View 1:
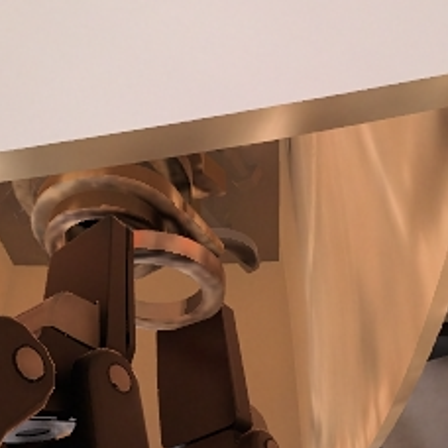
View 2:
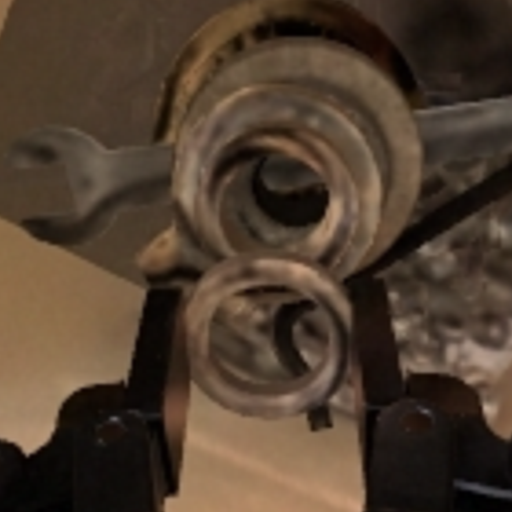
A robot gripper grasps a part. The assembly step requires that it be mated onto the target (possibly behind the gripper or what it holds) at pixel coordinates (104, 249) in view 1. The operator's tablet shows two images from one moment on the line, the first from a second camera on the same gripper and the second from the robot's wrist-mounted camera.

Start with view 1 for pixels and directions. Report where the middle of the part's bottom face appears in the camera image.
(153, 276)
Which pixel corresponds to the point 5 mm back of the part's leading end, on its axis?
(151, 292)
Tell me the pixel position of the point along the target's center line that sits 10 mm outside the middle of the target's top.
(99, 277)
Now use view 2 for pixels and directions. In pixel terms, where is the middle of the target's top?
(274, 215)
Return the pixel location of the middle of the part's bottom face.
(269, 331)
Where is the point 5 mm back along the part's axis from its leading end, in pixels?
(268, 342)
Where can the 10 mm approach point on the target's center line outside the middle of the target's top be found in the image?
(274, 232)
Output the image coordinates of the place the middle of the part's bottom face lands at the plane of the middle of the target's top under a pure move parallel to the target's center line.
(269, 297)
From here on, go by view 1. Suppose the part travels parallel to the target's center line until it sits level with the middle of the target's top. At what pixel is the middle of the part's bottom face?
(158, 228)
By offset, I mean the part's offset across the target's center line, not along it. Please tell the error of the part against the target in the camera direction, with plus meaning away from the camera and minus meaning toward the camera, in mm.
-13 mm
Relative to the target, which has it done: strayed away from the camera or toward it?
toward
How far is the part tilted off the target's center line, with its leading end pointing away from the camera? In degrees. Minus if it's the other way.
-1.2
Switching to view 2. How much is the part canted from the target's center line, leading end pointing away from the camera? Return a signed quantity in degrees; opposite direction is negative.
1.2
